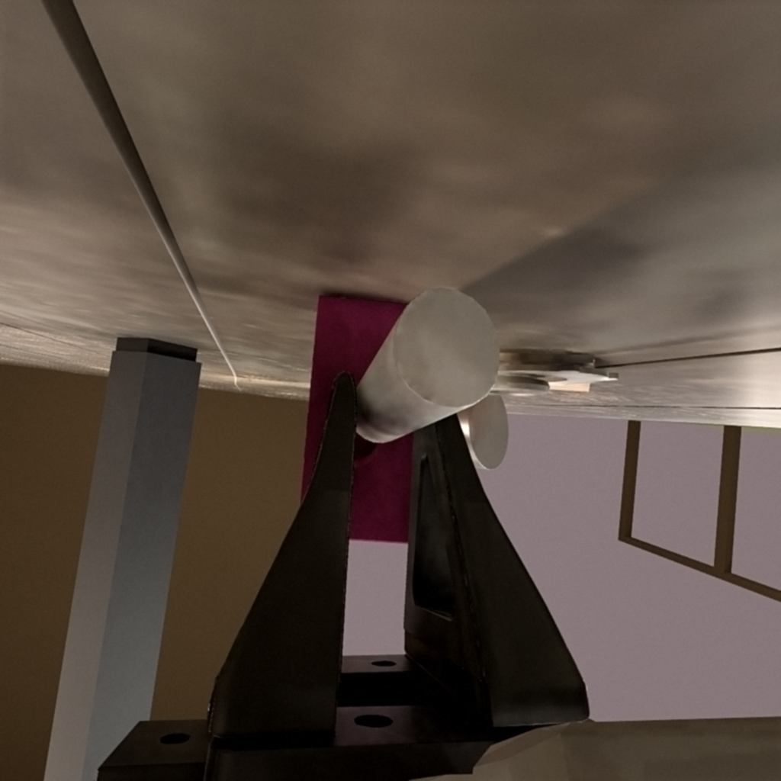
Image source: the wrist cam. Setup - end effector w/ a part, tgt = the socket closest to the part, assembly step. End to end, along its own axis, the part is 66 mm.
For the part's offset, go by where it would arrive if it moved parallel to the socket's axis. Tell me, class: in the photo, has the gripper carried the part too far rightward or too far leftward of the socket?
It has carried it too far rightward.
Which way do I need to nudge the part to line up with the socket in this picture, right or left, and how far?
Left, 8.8 mm
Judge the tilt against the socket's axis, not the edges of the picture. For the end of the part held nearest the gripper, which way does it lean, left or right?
right
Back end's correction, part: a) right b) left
b
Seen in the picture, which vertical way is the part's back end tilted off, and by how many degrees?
Up, 9°
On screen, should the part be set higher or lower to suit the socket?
lower
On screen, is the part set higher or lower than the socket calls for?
higher
